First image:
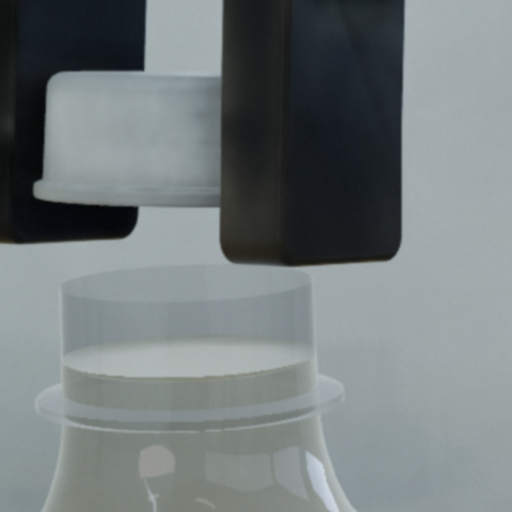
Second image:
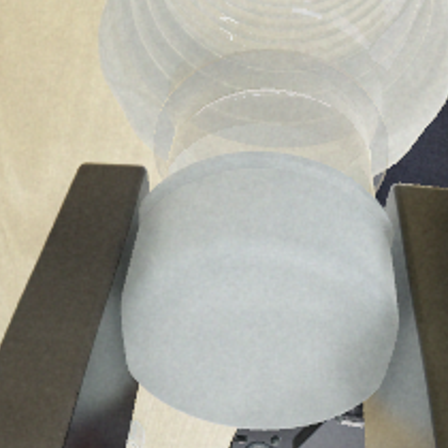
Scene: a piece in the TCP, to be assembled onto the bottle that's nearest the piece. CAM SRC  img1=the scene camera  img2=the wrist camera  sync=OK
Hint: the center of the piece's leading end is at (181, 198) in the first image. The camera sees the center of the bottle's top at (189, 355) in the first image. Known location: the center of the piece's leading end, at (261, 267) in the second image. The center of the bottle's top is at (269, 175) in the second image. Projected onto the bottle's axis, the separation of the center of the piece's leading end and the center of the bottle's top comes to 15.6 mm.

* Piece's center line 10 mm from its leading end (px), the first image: (183, 97)
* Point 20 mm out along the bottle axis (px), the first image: (182, 154)
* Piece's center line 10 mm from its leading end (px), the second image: (256, 339)
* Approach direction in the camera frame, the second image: [0.05, -0.76, 0.64]
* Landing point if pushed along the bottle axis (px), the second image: (267, 175)
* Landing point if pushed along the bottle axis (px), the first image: (186, 355)
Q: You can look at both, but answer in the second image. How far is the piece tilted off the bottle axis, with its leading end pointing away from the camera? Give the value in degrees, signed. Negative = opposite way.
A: 4
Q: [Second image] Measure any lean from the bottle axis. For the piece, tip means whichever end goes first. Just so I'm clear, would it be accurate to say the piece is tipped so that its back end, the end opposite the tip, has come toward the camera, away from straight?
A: Yes
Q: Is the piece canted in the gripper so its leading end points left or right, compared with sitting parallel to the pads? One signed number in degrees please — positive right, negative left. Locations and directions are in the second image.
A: 0
